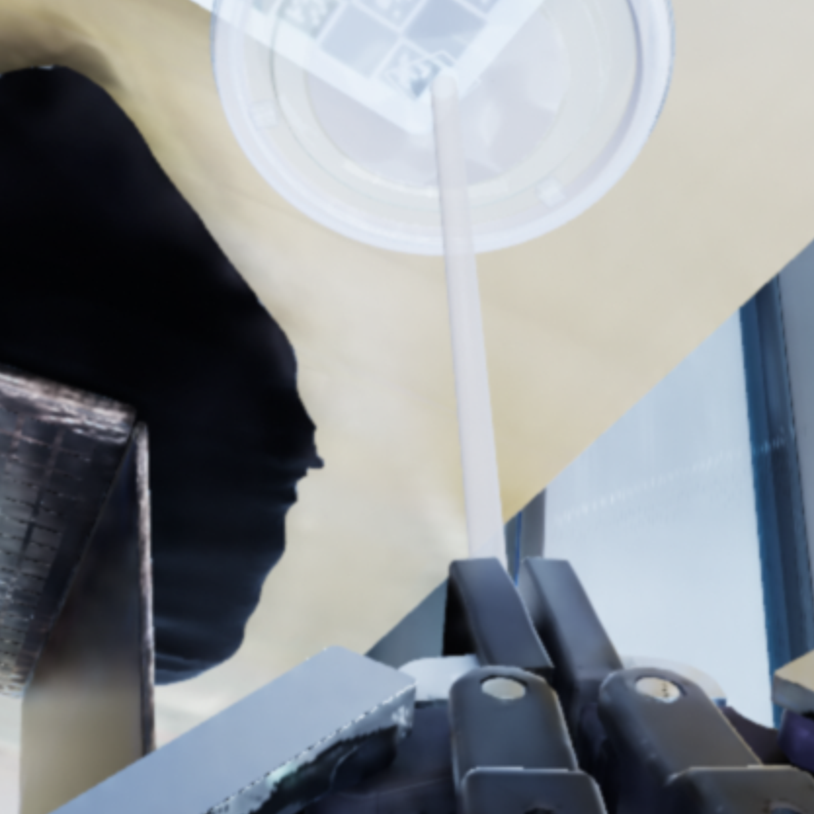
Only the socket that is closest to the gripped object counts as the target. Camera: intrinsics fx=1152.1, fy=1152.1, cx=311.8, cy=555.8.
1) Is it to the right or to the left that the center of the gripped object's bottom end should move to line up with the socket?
left
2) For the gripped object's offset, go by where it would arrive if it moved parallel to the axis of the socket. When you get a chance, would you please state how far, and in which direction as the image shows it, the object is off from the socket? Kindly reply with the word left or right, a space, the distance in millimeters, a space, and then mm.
right 3 mm
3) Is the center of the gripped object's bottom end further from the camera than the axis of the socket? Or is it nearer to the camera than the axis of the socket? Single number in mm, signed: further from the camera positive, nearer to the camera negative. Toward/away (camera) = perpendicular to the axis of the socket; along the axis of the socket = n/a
-4
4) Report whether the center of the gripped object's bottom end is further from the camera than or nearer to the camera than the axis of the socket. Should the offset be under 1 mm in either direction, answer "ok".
nearer
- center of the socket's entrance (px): (429, 87)
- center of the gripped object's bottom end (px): (443, 86)
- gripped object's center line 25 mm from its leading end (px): (450, 162)
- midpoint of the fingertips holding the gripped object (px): (502, 619)
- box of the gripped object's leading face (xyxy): [429, 74, 457, 98]
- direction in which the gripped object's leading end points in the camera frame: [0.00, -0.84, 0.54]
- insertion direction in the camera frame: [0.13, -0.84, 0.53]
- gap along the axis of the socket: 4 mm
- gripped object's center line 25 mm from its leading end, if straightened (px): (435, 162)
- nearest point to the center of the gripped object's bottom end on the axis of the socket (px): (427, 99)
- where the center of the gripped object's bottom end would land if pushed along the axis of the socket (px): (444, 74)
